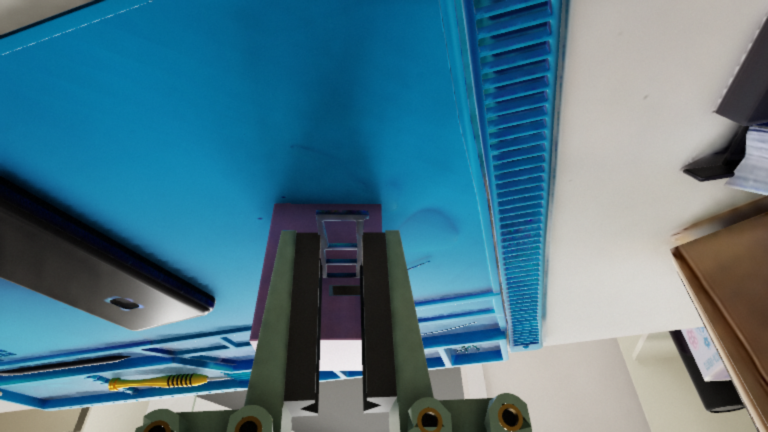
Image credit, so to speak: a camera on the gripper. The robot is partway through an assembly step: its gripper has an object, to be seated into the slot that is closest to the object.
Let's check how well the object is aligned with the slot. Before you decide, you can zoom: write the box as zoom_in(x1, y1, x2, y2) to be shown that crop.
zoom_in(230, 150, 420, 340)
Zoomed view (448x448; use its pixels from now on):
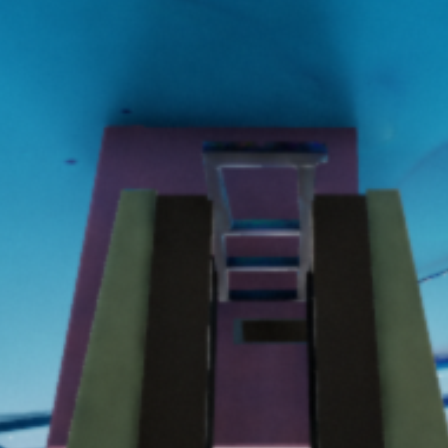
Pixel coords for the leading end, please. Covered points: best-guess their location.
(263, 297)
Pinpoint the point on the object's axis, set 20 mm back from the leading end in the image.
(260, 225)
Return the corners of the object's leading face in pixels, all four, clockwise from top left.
(219, 293), (308, 292), (308, 301), (219, 302)
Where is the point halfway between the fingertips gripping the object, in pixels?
(262, 246)
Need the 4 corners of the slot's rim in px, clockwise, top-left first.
(241, 319), (336, 319), (336, 341), (239, 342)
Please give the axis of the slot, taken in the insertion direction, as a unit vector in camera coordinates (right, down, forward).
[-0.04, 0.61, 0.79]
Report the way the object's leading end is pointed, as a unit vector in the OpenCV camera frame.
[-0.05, 0.62, 0.78]
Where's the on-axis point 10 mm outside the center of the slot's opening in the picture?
(287, 303)
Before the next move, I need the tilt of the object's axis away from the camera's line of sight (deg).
30
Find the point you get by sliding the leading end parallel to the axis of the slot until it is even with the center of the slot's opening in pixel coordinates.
(269, 358)
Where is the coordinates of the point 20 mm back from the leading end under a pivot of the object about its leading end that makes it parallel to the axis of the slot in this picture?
(257, 227)
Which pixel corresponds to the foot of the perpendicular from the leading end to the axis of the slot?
(285, 267)
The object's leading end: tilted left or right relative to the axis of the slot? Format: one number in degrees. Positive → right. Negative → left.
-1
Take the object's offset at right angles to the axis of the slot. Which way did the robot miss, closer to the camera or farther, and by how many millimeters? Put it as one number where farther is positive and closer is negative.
-5 mm
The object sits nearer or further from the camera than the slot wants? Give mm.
Nearer, 5 mm.
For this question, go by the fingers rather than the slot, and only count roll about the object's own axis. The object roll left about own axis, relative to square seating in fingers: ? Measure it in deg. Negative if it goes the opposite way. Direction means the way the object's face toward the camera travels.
1
